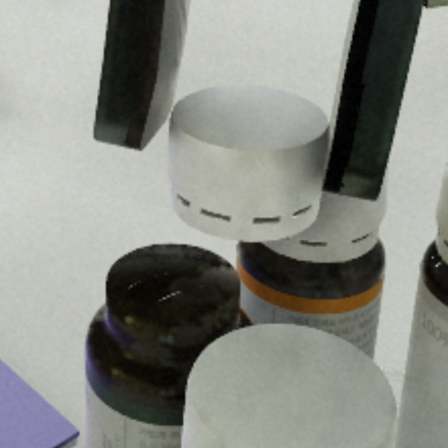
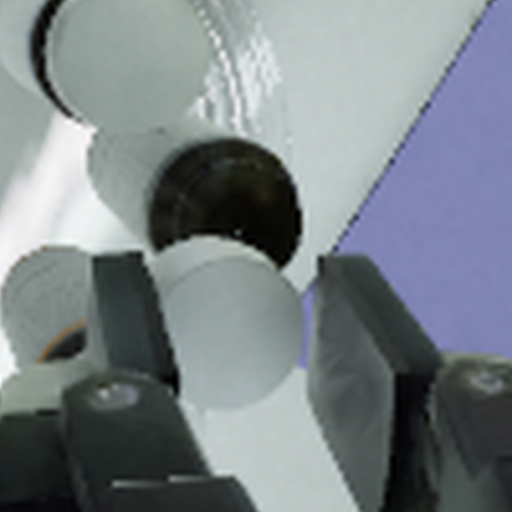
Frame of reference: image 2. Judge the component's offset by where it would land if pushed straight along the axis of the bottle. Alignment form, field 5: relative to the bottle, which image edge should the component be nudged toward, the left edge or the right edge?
Right edge
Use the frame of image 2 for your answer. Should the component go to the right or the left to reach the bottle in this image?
The right
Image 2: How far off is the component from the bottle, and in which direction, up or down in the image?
9.6 mm down
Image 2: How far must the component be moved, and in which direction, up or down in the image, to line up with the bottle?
9.6 mm up
